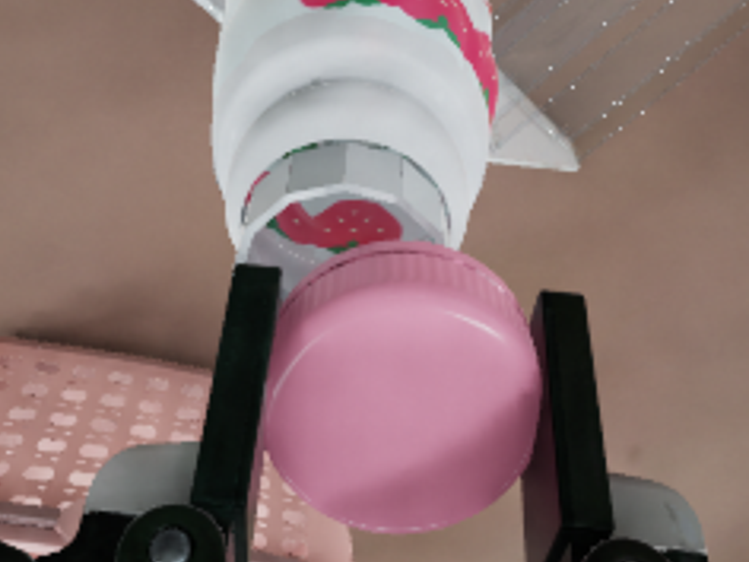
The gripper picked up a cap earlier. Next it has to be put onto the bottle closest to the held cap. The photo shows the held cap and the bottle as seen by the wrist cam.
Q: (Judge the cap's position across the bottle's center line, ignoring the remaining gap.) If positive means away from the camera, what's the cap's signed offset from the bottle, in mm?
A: +7.6 mm
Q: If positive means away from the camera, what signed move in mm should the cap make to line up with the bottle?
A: -7.6 mm
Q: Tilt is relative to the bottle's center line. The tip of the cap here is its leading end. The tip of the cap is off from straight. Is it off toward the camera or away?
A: away
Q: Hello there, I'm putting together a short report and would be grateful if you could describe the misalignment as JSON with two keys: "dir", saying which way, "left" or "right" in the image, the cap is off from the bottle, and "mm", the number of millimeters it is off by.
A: {"dir": "right", "mm": 9.0}
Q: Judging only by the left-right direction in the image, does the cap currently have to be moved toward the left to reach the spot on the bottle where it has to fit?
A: Yes
